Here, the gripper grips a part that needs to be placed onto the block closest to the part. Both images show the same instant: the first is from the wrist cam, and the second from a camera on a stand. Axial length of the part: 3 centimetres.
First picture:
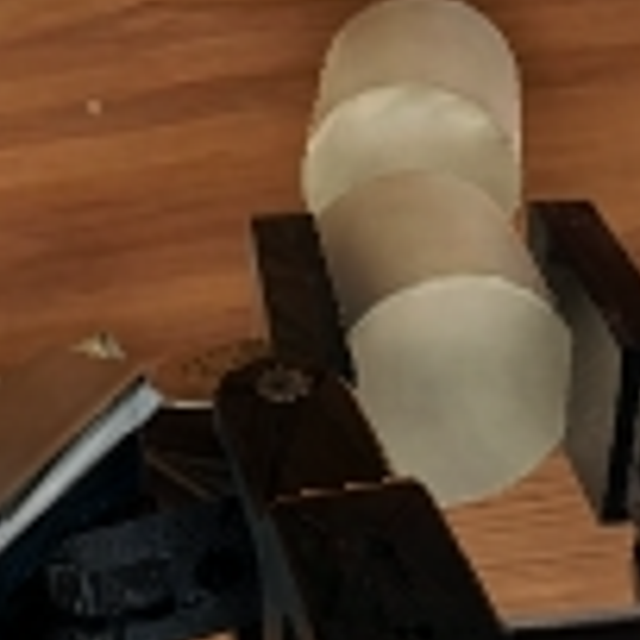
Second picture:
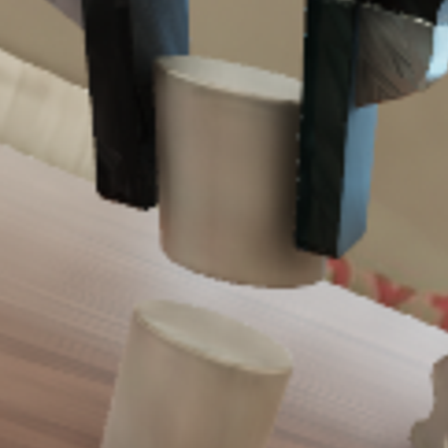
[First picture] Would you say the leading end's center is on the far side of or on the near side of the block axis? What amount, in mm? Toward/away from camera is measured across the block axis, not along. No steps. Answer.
5.3 mm to the far side
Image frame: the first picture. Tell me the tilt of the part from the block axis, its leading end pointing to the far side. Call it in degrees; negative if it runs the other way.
9
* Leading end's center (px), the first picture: (406, 276)
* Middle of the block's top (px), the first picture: (411, 184)
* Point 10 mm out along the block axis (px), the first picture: (409, 225)
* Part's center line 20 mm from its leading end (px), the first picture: (435, 352)
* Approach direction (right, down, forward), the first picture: [0.11, -0.48, 0.87]
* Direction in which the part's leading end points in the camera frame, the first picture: [-0.09, -0.34, 0.93]
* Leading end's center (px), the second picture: (246, 261)
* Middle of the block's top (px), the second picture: (218, 333)
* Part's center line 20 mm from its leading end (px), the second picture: (247, 144)
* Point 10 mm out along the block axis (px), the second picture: (231, 282)
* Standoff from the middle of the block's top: 13.5 mm
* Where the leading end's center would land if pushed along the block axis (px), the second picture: (228, 328)
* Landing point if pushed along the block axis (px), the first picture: (410, 218)
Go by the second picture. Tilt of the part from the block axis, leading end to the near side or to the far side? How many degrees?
6° to the far side
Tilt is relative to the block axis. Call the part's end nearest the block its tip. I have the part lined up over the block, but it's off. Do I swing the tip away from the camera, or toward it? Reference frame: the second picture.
Toward the camera.
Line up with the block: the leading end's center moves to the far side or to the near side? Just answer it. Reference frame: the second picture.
Near side
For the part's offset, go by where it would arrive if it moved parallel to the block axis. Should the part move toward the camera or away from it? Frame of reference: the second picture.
toward
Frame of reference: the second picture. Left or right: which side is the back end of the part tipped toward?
Left
